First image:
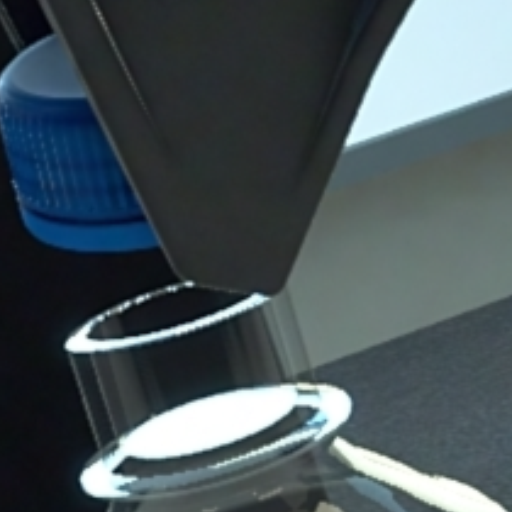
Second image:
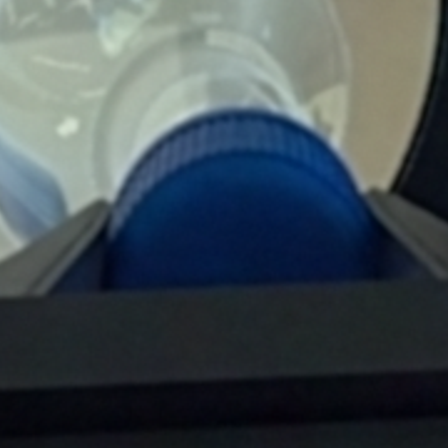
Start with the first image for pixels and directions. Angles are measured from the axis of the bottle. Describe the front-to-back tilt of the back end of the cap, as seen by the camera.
Leaning toward the camera

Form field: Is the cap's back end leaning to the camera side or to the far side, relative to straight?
The back end leans 14° to the camera side.

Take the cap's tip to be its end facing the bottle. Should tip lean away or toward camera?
toward

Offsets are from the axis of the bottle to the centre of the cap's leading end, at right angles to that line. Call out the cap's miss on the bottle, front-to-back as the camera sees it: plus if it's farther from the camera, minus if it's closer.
-2 mm

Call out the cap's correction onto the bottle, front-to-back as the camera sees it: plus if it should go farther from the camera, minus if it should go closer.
+2 mm

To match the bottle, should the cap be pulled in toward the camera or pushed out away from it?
Pushed out

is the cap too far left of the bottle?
no

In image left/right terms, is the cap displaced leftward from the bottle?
No

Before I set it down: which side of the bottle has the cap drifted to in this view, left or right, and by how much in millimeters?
Right, 3 millimeters

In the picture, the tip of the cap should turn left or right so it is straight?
right

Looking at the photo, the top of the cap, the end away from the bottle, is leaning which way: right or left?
right

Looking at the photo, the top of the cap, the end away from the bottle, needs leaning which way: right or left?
left
